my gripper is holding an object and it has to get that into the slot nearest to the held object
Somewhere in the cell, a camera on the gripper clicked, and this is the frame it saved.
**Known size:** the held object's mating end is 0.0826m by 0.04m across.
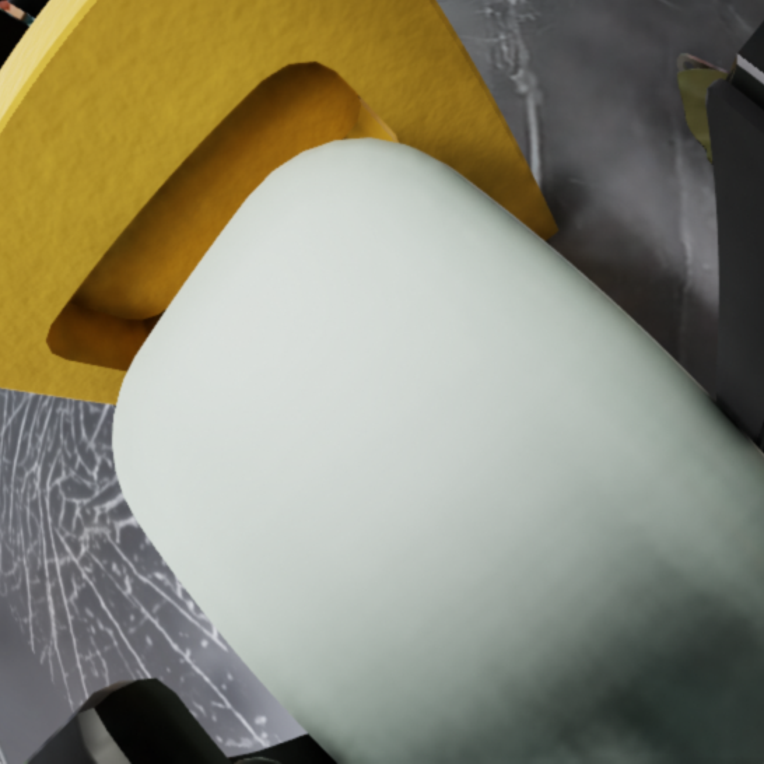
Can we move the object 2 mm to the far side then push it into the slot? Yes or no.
No. That move goes the wrong way. Tilt the object's rear end 15 degrees left and 3 degrees to the near side, pivoting on its leading end. Move the object 2 mm to the near side. Then push it straight in.

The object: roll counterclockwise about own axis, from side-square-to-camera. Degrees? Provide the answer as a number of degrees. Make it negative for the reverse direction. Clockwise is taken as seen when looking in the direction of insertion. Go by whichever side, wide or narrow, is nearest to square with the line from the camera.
19
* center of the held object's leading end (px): [234, 288]
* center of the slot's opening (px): [215, 248]
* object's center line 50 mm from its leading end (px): [410, 478]
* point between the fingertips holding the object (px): [575, 626]
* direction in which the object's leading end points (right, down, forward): [-0.66, -0.68, 0.31]
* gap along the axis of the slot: 10 mm
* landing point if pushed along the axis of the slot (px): [219, 253]
